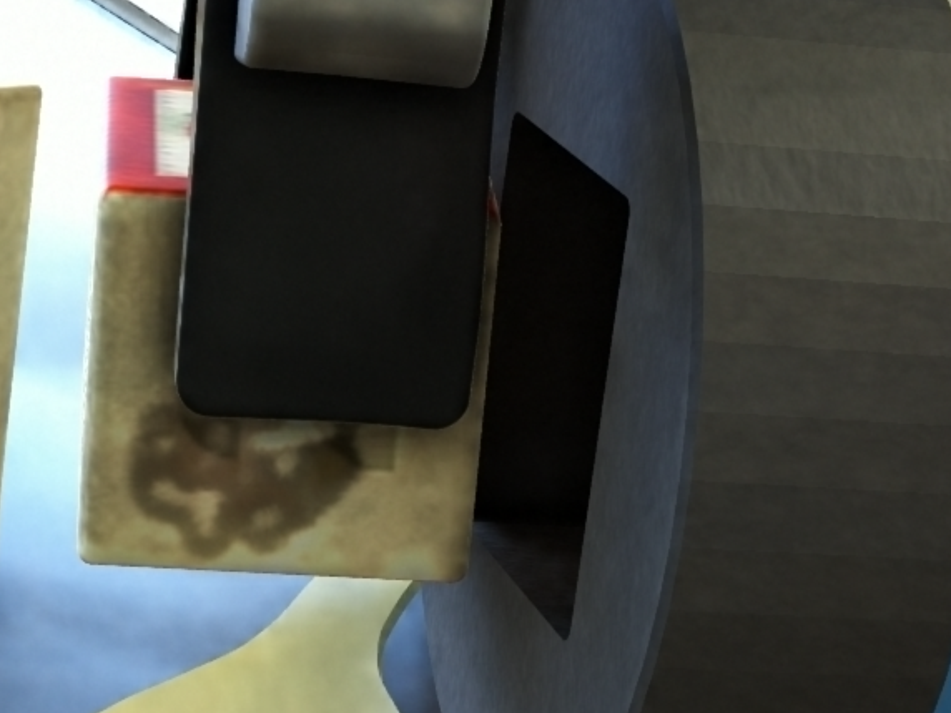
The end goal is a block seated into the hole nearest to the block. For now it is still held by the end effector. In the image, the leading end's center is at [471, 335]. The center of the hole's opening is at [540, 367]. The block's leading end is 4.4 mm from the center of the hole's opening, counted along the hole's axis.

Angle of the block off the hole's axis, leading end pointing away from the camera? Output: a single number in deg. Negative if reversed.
-10
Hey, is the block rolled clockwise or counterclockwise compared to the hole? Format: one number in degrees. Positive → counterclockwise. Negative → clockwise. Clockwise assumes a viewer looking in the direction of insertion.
-7
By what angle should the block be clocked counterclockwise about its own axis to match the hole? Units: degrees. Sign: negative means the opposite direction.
7
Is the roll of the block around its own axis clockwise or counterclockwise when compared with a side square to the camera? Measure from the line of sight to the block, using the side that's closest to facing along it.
Clockwise
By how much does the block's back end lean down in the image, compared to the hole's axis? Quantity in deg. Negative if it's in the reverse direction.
0
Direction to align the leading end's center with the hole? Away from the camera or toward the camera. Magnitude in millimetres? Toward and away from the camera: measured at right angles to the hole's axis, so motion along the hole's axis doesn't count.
5 mm toward
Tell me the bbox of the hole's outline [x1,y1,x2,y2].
[458, 102, 631, 652]
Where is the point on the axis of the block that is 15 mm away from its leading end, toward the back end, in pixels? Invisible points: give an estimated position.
[278, 324]
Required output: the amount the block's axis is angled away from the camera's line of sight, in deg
84
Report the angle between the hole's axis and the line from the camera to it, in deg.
74
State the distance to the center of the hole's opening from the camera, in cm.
33.5 cm
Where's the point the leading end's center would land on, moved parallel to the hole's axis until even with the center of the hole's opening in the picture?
[525, 338]
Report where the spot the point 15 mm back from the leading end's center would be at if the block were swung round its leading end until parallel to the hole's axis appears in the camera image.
[283, 323]
